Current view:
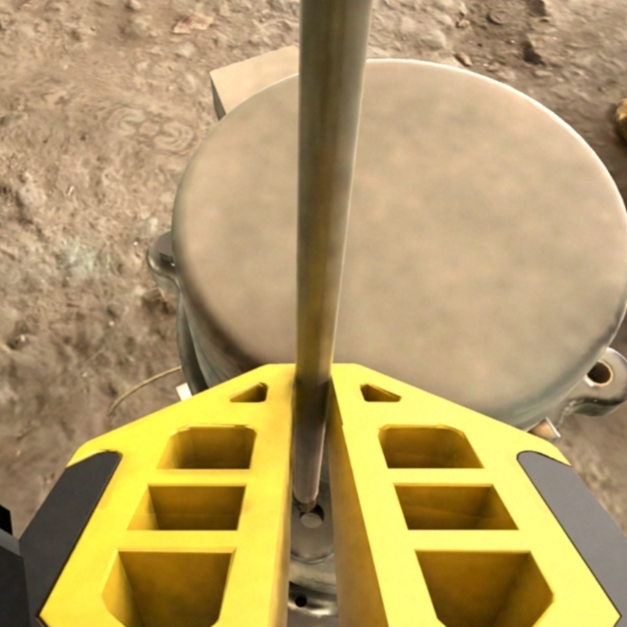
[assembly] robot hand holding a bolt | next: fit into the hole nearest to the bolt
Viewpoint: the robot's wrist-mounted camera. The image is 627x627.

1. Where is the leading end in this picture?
(305, 501)

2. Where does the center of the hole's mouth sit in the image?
(311, 515)

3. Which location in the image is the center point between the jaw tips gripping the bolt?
(310, 387)

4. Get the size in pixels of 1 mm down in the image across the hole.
4.3

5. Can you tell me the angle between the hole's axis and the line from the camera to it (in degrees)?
13 deg

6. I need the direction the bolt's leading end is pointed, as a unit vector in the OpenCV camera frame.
[0.00, 0.52, 0.85]

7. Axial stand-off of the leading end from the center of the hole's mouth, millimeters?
Hard to tell from nearly end-on: about 1 to 18 mm. A look from the side would help.

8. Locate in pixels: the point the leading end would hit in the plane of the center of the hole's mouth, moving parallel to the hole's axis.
(304, 505)

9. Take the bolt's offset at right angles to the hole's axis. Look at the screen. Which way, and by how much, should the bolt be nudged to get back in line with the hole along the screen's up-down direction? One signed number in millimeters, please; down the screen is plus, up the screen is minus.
+2.4 mm

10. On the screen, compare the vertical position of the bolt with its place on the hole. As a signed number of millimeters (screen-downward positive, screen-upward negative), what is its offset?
-2.4 mm

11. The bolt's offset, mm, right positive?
-1.6 mm

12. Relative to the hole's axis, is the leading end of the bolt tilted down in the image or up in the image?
Down

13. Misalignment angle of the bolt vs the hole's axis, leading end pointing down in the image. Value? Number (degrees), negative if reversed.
+3

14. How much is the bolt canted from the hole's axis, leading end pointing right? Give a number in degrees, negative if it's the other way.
0
